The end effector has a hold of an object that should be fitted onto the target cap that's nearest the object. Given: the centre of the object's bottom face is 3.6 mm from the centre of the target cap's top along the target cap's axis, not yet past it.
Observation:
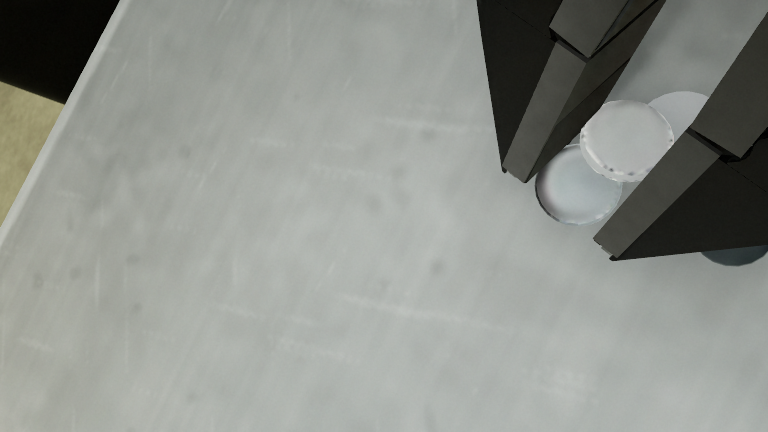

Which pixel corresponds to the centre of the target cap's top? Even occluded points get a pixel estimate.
(577, 183)
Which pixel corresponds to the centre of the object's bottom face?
(624, 142)
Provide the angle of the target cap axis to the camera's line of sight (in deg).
9.8
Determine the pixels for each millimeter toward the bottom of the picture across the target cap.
4.3
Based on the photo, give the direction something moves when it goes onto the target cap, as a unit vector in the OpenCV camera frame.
[0.31, 0.12, 0.94]
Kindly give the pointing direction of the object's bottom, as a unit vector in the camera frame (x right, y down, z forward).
[0.14, 0.34, 0.93]
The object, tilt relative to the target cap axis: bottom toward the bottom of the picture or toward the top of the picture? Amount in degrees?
12.7 deg down
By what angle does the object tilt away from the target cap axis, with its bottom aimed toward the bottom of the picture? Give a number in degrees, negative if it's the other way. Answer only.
12.7
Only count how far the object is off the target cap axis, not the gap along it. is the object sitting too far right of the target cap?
yes
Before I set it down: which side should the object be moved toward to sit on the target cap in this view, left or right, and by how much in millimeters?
Left, 10.2 millimeters
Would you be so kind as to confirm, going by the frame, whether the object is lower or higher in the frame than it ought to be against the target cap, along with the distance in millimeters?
Higher, 8.1 mm
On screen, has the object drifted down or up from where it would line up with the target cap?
Up
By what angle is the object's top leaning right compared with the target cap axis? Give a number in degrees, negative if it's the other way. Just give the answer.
9.2
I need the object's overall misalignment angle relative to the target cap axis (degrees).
15.8
